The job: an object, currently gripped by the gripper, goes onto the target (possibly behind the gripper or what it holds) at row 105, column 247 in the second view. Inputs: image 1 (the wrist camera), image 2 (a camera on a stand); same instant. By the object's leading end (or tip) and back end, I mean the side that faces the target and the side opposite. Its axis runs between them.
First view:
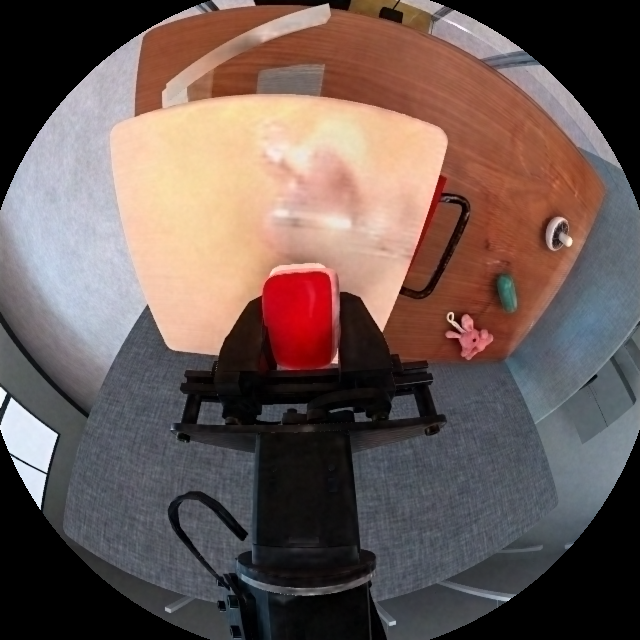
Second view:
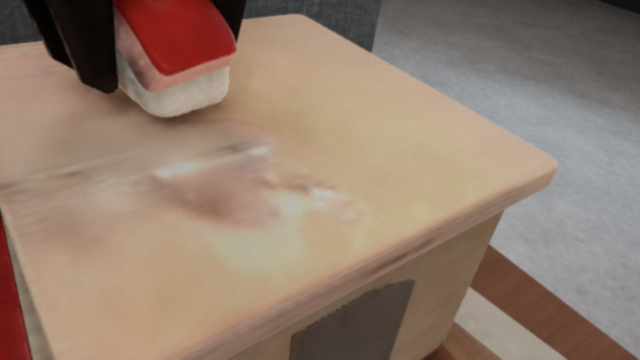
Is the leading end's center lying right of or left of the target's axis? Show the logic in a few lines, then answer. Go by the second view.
Leading end at [156, 77], target at [247, 105]
Gap along the axis ≈ 6.3 mm
Pushed straight on, it lands at [157, 94]
Its miss has a component of 89.0 px left
Scale that way ≈ 3.01 px/mm
Offset = 89.0 / 3.01 = 29.6 mm
Final answer: Left

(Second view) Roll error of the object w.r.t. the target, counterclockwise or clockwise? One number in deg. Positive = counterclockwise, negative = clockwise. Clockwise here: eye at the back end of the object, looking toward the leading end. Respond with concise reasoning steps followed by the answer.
Across its leading end, its midline runs from [116, 86] to [192, 68]
Matched to the target, that would run from [113, 83] to [195, 71]
So it's rolled about 9° counterclockwise
Final answer: 9

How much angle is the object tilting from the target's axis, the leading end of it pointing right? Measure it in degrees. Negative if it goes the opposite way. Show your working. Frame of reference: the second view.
Leading end at [156, 77]
20 mm back along its center line: [154, 19]
If it were straight, that would be at [151, 17]
The difference has a component of 3.5 px right
At about 3.43 px/mm, that's 3.5 / 3.43 = 1.0 mm
Its back end leans asin(1.0 / 20) = 3° that way, so its leading end points left
Final answer: -3

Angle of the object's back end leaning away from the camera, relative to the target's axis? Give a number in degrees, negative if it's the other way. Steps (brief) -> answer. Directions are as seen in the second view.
Leading end at [156, 77]
20 mm back along its center line: [154, 19]
If it were straight, that would be at [151, 17]
The difference has a component of 1.7 px towards the camera
At about 1.13 px/mm, that's 1.7 / 1.13 = 1.5 mm
Its back end leans asin(1.5 / 20) = 4° that way, so its leading end points away from the camera
Final answer: -4

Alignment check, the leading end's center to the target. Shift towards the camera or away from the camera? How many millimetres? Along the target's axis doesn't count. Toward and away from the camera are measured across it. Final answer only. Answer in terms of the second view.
Towards, 7.1 mm

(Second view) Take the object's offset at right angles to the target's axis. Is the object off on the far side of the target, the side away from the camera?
Yes
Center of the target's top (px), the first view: [257, 263]
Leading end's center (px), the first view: [302, 304]
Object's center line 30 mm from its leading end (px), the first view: [300, 345]
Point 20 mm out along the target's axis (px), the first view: [249, 286]
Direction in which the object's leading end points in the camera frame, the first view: [-0.04, -0.62, 0.78]
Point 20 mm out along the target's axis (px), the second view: [248, 49]
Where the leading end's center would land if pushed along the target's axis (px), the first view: [302, 296]

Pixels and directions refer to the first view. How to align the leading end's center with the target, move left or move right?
Left

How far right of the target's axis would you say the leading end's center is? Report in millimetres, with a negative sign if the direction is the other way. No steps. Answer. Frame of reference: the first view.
25.7

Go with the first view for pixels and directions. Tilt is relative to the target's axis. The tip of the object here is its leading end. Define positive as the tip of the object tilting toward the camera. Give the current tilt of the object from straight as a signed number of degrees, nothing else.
-5

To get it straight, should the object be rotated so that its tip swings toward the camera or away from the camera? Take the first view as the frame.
Toward the camera

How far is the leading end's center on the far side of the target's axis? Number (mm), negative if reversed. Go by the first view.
16.2

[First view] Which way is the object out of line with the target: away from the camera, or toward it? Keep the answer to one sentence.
It is out of line away from the camera.

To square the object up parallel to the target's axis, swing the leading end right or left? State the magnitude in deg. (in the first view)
Left, 1°
